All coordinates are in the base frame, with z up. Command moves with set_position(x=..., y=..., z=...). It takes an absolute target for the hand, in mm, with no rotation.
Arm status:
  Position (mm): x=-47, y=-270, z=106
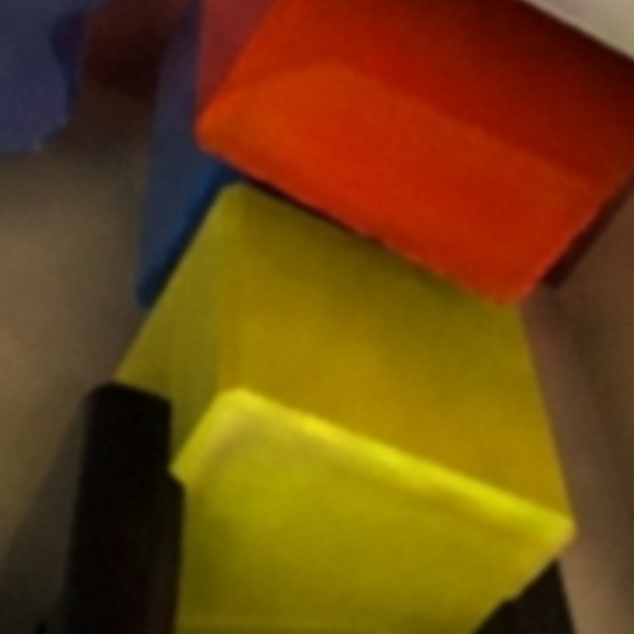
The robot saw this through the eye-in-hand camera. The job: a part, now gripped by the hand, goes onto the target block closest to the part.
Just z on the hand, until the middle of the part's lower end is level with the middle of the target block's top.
set_position(x=-47, y=-270, z=92)
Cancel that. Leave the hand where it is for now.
set_position(x=-47, y=-270, z=106)
